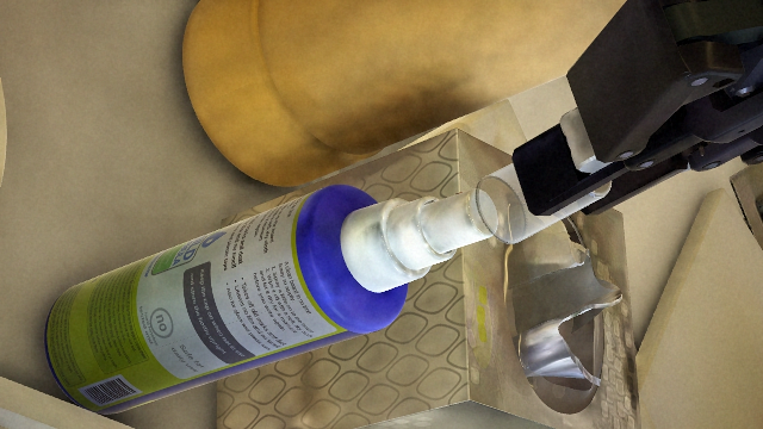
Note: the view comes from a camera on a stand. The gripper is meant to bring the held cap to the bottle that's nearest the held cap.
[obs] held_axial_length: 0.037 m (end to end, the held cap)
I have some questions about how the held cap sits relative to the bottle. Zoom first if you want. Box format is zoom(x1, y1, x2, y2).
zoom(420, 130, 550, 260)
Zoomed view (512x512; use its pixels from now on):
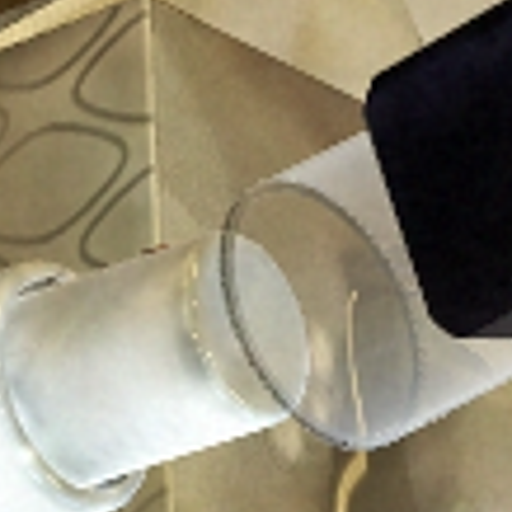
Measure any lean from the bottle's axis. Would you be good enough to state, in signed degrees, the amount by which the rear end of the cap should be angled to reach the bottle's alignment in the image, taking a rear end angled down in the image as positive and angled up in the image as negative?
+6°
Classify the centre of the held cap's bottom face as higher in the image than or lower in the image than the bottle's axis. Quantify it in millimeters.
1.1 mm lower
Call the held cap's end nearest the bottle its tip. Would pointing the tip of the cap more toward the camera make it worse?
No
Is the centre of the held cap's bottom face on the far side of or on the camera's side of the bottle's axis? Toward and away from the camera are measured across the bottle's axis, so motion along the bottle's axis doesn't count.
far side
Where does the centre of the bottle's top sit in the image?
(252, 324)
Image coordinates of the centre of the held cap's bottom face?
(320, 315)
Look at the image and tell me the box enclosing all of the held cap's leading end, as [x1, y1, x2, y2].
[219, 181, 418, 450]
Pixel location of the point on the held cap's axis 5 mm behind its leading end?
(366, 291)
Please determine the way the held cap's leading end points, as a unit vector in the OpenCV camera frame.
[-0.68, 0.37, 0.63]
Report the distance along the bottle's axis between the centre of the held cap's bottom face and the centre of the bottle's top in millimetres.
3.9 mm
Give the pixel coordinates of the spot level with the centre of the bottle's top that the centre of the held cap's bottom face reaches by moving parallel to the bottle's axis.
(281, 328)
